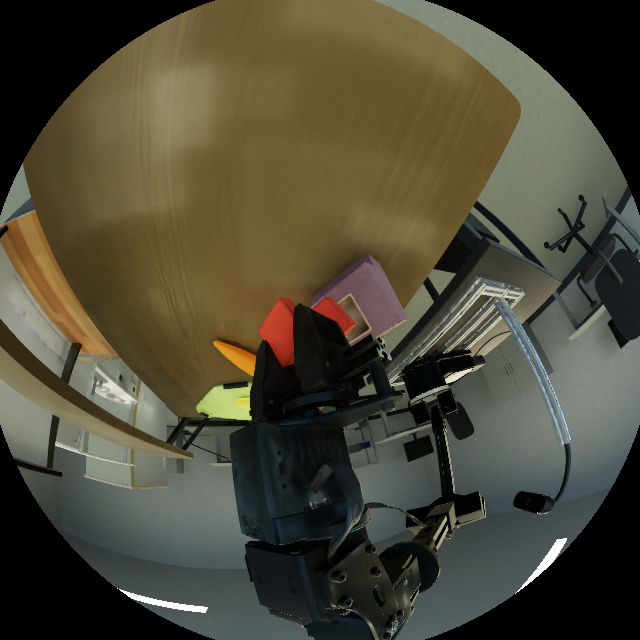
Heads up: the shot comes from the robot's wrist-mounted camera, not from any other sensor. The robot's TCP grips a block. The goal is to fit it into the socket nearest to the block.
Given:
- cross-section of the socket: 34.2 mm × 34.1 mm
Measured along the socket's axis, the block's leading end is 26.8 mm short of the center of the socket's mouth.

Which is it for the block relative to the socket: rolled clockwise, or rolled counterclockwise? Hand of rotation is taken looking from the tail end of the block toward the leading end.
counterclockwise

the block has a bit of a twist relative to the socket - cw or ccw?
ccw

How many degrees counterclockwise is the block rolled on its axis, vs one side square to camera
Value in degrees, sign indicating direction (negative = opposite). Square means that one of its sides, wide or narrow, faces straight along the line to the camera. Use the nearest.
33

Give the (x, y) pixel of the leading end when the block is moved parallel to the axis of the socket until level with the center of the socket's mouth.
[348, 321]

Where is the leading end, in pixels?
[332, 322]

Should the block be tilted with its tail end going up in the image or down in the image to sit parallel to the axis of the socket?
up

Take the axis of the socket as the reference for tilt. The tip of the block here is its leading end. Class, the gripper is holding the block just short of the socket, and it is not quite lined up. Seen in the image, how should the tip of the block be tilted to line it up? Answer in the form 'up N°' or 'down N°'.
down 3°

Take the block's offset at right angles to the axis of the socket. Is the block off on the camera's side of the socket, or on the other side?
the camera's side

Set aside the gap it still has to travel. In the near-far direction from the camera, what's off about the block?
It's too near the camera.

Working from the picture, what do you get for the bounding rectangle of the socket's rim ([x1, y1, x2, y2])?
[322, 295, 369, 348]

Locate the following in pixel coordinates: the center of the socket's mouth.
[345, 322]

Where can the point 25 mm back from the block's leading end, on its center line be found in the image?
[313, 327]
